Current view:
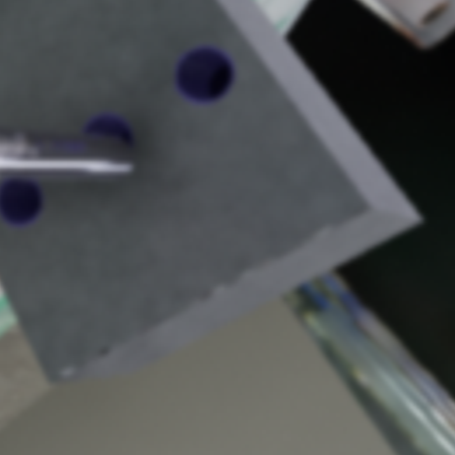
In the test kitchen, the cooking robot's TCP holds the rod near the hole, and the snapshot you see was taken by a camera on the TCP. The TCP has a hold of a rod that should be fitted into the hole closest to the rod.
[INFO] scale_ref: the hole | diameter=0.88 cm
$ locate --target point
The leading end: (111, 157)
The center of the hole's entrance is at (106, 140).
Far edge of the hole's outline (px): (82, 135)
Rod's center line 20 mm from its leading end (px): (52, 155)
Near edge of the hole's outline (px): (130, 146)
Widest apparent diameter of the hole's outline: 50 px
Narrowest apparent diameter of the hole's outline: 47 px
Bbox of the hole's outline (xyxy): [82, 116, 130, 165]
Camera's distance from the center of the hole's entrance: 18.5 cm
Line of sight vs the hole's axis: 26°
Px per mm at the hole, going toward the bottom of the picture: 5.7
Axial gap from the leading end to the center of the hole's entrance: 5 mm
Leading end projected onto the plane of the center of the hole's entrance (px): (124, 160)
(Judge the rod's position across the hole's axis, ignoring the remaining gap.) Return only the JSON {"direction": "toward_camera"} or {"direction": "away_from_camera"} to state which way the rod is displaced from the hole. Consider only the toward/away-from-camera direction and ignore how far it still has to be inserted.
{"direction": "toward_camera"}
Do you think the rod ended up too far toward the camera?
Yes
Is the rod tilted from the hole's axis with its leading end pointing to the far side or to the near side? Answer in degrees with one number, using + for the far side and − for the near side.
0
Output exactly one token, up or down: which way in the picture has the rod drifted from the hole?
down
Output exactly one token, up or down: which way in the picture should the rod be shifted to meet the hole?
up
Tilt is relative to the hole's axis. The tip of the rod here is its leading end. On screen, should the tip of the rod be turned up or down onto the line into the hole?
down
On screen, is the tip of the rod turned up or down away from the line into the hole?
up
